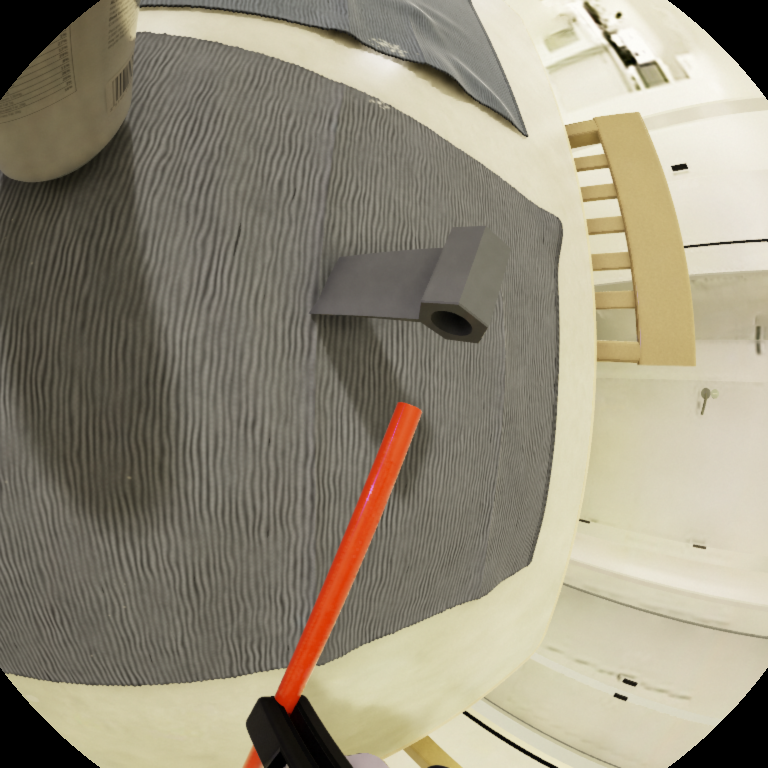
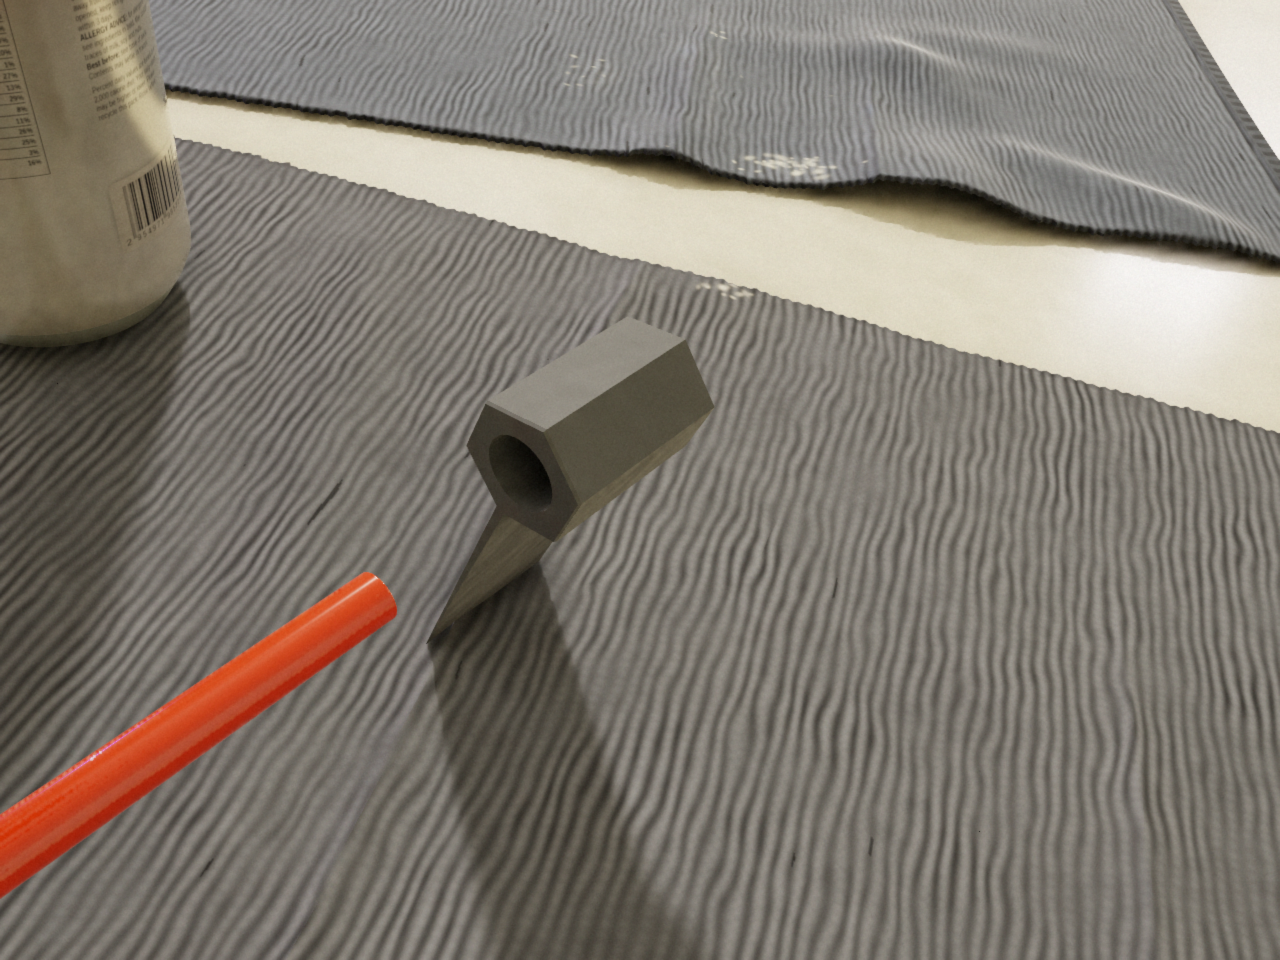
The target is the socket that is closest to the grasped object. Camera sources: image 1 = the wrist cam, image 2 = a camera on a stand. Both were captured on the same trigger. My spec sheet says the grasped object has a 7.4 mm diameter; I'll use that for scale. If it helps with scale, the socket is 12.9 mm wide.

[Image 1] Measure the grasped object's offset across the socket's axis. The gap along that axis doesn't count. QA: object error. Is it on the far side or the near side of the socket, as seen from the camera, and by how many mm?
Far side, 3.7 mm
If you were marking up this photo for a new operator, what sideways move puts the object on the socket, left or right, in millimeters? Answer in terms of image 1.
Right, 2.4 mm
